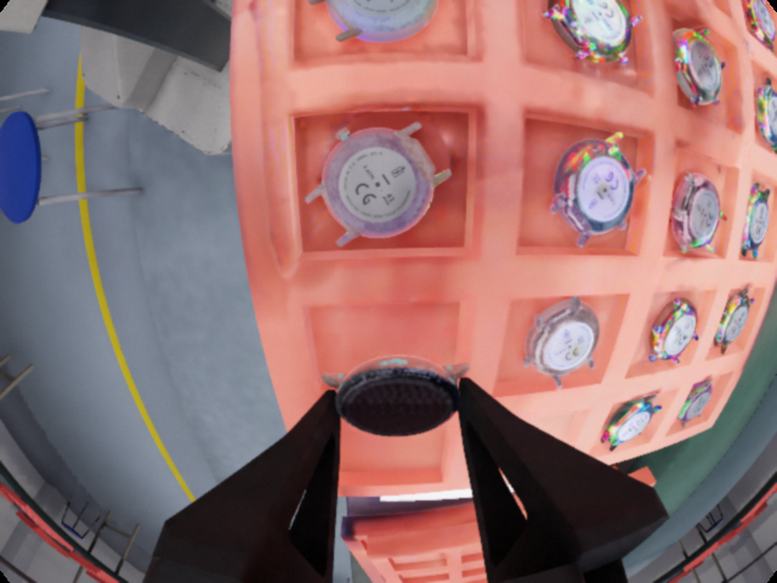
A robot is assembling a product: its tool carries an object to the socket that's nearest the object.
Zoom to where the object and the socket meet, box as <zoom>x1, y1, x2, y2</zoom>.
<zoom>280, 210, 590, 520</zoom>
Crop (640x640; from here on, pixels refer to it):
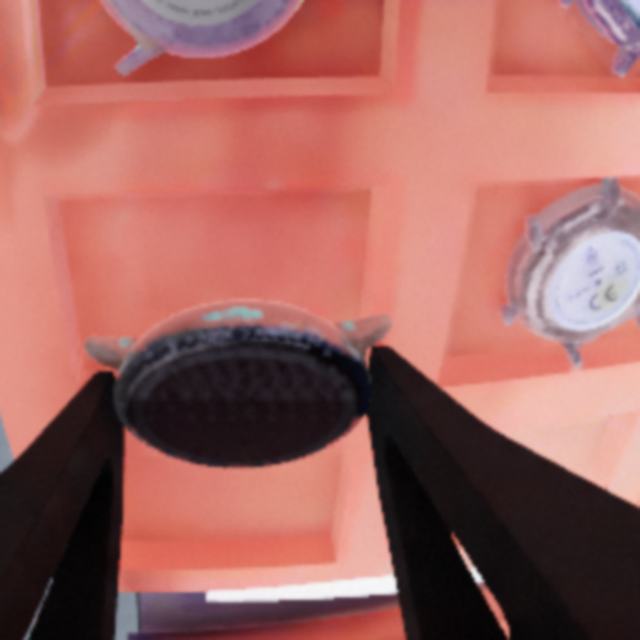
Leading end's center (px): (241, 362)
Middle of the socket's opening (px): (217, 307)
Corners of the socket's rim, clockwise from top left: (40, 193), (386, 184), (364, 395), (78, 402)
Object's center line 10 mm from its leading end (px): (243, 410)
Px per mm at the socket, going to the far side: 3.8
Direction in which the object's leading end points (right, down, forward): [-0.01, -0.60, 0.80]
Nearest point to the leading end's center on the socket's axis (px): (217, 391)
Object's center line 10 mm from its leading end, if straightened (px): (243, 401)
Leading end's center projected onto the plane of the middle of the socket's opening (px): (237, 279)
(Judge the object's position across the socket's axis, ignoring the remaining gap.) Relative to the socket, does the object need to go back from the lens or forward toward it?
Back from the lens, 6.9 mm.
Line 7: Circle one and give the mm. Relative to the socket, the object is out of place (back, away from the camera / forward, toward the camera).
Forward, toward the camera, 6.9 mm
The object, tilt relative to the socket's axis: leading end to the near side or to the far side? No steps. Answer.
Near side
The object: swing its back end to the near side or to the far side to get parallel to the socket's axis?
Near side
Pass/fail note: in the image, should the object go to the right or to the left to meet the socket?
To the left
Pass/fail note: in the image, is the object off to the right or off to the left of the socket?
Off to the right
